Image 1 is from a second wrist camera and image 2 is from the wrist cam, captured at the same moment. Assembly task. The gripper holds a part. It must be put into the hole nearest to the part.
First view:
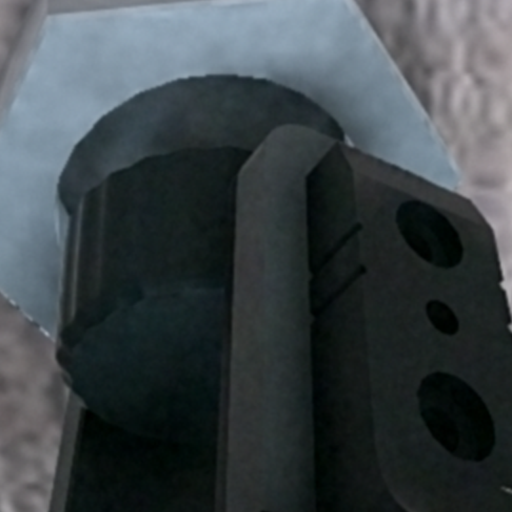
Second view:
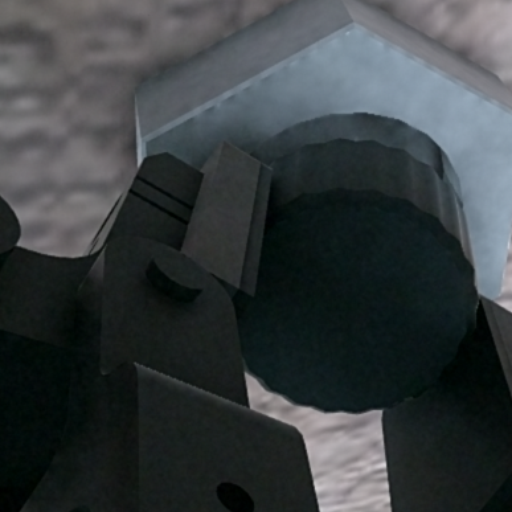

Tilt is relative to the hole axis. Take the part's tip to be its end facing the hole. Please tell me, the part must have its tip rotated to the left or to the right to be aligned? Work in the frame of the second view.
To the left.

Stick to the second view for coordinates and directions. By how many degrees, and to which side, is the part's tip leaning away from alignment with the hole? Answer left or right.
10 degrees, right

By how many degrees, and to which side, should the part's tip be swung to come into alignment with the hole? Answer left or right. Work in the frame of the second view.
10 degrees, left

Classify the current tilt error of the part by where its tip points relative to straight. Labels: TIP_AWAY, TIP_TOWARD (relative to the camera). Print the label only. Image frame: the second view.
TIP_AWAY
